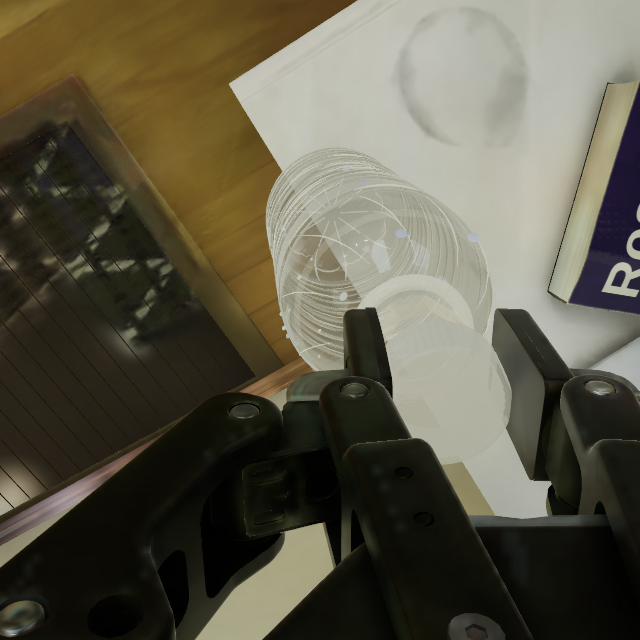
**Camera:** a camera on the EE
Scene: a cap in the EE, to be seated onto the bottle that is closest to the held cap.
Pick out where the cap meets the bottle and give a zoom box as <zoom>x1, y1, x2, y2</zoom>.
<zoom>280, 250, 520, 490</zoom>
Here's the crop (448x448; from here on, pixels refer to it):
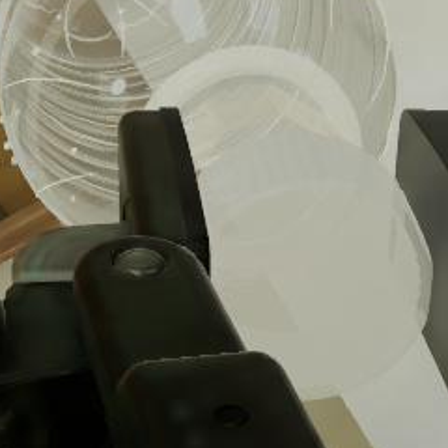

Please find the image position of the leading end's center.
(290, 241)

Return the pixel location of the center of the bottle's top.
(268, 194)

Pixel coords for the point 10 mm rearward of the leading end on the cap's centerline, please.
(303, 281)

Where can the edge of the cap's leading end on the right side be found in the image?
(411, 242)

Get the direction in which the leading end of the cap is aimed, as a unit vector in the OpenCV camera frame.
[0.00, -0.39, 0.92]

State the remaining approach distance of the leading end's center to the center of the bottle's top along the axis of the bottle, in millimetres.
10.1 mm

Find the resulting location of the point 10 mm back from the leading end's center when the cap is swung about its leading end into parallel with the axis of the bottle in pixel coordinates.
(312, 275)

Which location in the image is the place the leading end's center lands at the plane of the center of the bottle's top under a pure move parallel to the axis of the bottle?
(270, 210)

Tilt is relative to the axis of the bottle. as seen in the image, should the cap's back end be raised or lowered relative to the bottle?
it should be raised.

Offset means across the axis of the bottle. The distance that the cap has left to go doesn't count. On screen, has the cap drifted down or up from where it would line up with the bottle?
Down

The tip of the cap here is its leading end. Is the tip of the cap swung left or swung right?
It's swung right.

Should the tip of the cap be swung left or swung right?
It should be swung left.
